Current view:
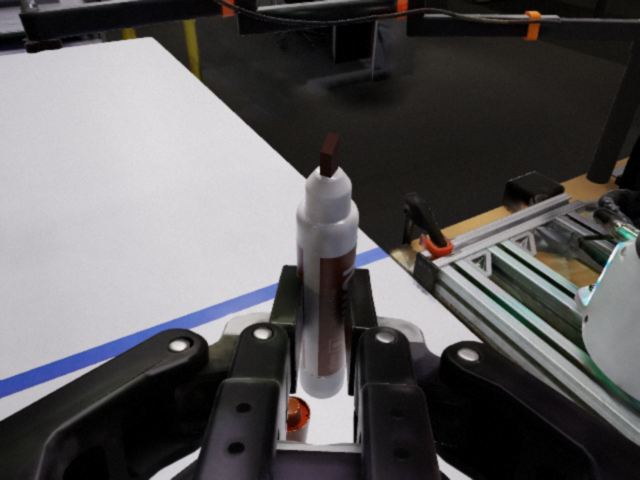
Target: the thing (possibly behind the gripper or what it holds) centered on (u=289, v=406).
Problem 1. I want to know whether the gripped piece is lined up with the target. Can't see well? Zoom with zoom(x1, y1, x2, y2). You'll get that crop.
zoom(220, 250, 450, 480)
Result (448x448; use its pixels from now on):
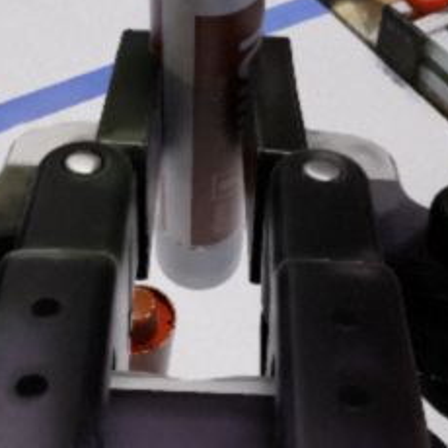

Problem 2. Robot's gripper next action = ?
Tilt the gripped piece's tail end 9° away from the viewer, pivoting on its leading end. Move the gripped piece 14.1 mm to the left and 8.9 mm away from the viewer. Then push it straight on.

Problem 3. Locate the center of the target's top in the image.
[135, 304]

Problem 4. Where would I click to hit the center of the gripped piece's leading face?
[198, 250]

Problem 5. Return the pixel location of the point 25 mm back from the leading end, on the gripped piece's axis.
[200, 183]

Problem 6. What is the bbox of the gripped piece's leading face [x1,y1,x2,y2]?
[155, 211, 242, 290]

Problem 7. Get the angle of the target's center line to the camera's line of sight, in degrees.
35

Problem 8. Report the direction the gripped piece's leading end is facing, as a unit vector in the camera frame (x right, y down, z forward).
[-0.01, 0.70, 0.71]

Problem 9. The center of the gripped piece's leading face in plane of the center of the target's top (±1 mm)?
no

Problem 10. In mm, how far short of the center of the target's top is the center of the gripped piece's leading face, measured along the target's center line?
30.7 mm

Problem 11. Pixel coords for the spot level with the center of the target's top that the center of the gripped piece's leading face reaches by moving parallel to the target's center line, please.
[197, 335]

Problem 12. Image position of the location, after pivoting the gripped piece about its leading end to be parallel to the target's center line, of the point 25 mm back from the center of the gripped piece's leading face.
[199, 167]
